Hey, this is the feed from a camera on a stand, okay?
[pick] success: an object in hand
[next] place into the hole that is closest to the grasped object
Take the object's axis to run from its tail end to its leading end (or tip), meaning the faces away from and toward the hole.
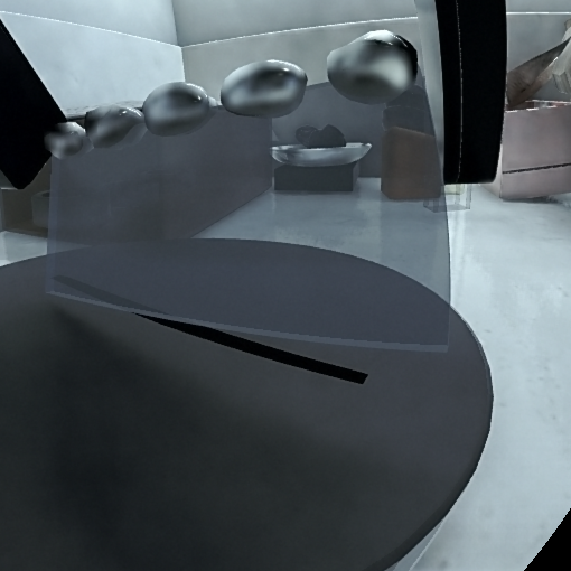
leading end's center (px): [185, 322]
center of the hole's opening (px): [167, 320]
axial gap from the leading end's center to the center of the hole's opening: 6.6 mm
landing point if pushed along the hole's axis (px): [184, 359]
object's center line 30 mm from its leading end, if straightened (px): [177, 120]
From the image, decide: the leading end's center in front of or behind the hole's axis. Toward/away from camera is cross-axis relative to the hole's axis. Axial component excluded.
in front
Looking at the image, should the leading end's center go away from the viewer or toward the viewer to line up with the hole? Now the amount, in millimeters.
away, 14.4 mm
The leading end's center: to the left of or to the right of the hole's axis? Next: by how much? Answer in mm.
right, 3.0 mm
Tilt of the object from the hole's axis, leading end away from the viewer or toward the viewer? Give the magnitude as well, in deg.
toward, 11°
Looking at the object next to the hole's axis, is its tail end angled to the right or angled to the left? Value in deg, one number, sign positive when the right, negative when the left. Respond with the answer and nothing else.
0
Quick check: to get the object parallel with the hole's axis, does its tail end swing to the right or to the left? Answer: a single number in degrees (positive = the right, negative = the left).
0
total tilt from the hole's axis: 11°
